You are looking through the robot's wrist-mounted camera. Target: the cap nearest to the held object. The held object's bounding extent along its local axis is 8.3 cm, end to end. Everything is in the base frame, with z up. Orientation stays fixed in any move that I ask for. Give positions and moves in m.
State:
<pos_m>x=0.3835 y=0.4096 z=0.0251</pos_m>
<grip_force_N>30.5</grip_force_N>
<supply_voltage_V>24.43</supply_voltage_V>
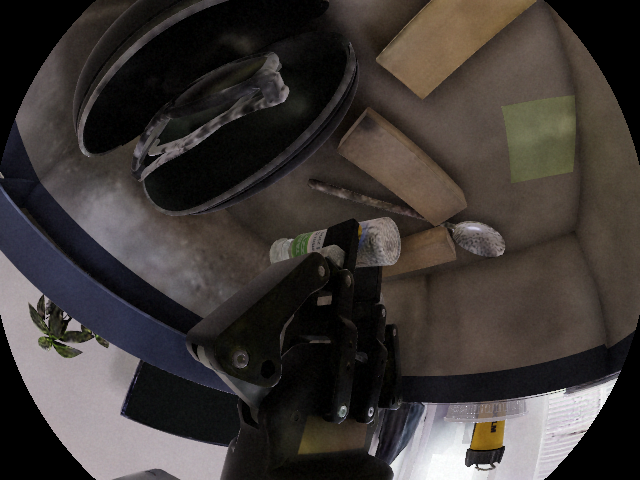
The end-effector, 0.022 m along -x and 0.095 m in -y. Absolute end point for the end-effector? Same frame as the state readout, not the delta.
x=0.3615 y=0.3146 z=0.0251
